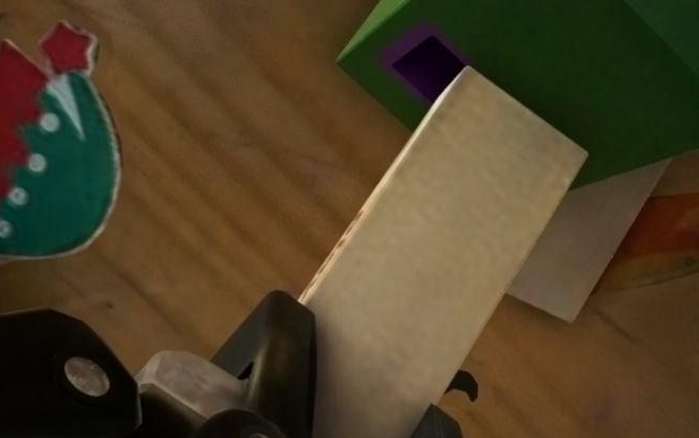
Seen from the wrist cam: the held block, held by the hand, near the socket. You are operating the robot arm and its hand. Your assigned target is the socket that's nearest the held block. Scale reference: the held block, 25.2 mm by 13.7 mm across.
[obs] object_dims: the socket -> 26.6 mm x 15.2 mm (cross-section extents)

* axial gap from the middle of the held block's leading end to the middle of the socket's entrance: 8.8 mm

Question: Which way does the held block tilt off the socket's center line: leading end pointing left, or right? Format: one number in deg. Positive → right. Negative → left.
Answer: +1.2

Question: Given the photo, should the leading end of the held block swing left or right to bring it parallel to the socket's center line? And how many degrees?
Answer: left, 1.2°

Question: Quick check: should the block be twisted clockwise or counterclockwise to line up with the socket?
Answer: clockwise

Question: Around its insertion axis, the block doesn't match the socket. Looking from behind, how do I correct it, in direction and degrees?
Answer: Clockwise by 11.5°
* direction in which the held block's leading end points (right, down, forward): [0.56, -0.79, 0.27]
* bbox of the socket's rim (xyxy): [390, 34, 534, 152]
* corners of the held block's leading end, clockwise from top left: (468, 62), (591, 152), (551, 177), (439, 95)

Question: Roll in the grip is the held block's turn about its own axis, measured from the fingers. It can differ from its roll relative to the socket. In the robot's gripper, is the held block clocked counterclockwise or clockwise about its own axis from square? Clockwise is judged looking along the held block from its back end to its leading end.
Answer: counterclockwise
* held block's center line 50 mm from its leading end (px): (357, 360)
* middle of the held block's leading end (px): (511, 122)
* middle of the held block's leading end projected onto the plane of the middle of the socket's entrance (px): (533, 87)

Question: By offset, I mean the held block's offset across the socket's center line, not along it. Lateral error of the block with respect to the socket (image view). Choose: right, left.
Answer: Right

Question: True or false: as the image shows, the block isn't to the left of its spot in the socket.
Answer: True

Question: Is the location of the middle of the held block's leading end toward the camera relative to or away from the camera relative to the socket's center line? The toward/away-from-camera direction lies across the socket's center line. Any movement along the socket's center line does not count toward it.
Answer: toward

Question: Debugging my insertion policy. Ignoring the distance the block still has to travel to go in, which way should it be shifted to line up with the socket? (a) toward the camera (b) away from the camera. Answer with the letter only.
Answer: b
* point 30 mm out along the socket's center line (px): (384, 213)

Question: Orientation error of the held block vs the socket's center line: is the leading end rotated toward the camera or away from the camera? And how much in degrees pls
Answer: toward, 5.3°

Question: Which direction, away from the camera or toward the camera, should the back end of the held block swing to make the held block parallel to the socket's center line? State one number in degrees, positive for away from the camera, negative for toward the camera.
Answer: -5.3

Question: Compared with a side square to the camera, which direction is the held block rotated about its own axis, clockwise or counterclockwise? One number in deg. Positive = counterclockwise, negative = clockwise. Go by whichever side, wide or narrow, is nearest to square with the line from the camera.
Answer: -9.6
